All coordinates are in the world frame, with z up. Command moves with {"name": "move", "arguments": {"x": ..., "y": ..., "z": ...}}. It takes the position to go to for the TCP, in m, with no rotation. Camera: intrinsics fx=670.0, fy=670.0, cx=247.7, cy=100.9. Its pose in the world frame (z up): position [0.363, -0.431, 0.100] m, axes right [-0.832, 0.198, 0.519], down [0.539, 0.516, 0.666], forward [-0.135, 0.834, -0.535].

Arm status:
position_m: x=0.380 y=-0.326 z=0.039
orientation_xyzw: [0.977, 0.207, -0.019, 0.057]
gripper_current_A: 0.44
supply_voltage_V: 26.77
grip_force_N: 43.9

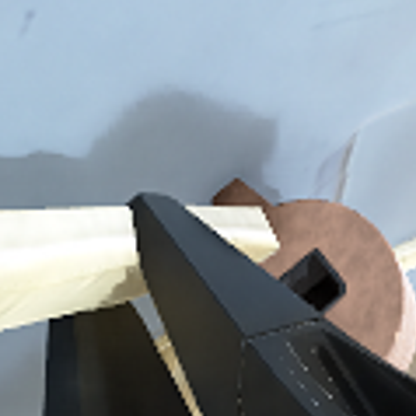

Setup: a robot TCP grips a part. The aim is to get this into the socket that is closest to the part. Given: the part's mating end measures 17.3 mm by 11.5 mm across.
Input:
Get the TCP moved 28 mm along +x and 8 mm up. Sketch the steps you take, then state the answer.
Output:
Now at x=0.380 y=-0.326 z=0.039
Move by x=0.028 y=0.000 z=0.008
x: 0.380 + 0.028 = 0.408
y: -0.326 + 0.000 = -0.326
z: 0.039 + 0.008 = 0.047
Final answer: {"name": "move", "arguments": {"x": 0.408, "y": -0.326, "z": 0.047}}
